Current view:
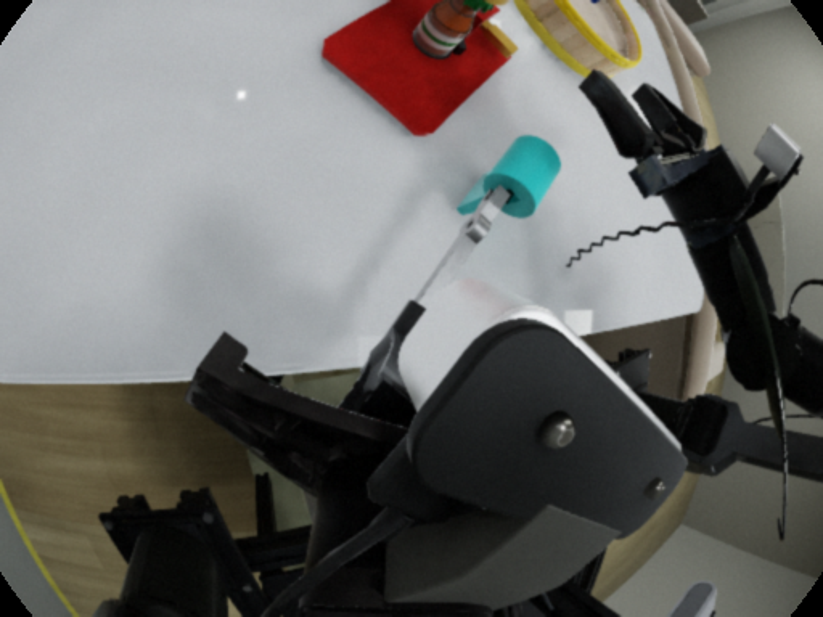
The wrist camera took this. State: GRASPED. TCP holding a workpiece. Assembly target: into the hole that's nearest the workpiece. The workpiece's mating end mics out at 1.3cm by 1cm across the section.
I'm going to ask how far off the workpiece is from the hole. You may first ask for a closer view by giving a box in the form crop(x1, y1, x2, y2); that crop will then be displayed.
crop(410, 130, 580, 300)
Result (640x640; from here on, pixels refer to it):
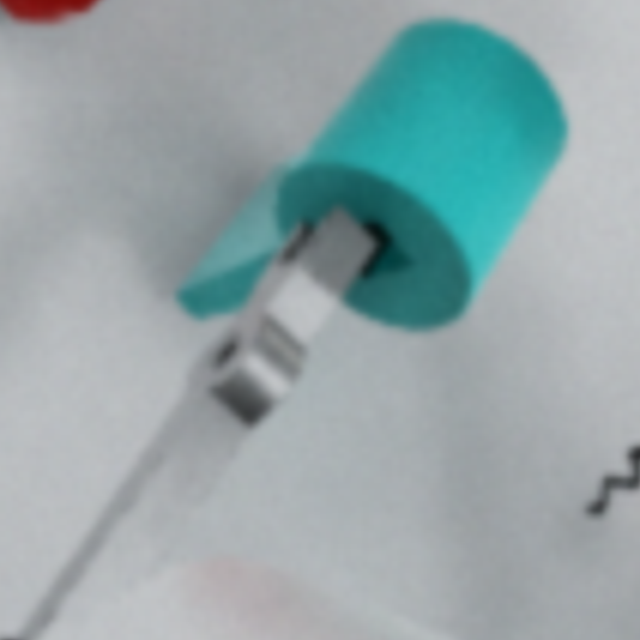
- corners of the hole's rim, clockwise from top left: [326, 236], [376, 219], [414, 265], [364, 279]
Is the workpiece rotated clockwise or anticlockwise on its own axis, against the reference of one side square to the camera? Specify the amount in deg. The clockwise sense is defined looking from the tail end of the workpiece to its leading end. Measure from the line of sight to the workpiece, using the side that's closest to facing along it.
Unclear from this view: probably between 36° clockwise and 2° clockwise. A closer look or another angle would help.
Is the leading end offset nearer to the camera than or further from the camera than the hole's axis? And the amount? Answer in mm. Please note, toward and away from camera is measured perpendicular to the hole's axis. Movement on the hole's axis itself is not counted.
2.1 mm nearer
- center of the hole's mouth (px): [370, 250]
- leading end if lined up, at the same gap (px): [364, 258]
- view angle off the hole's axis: 53°
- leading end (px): [339, 231]
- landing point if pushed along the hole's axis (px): [345, 223]
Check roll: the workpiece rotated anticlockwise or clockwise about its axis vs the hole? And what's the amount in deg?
Can't tell exactly from this view: probably between 13° clockwise and 21° anticlockwise. I'd look again from closer, or from another side.
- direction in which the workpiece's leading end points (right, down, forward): [0.57, -0.82, 0.10]
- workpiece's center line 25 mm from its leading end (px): [269, 335]
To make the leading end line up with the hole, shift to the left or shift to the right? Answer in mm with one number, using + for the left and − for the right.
-6.4
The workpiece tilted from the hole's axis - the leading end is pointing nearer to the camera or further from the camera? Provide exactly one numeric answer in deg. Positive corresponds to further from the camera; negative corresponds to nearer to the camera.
-6
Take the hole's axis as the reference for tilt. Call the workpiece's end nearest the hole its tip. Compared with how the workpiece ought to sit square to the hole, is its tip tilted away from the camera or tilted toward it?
Toward it
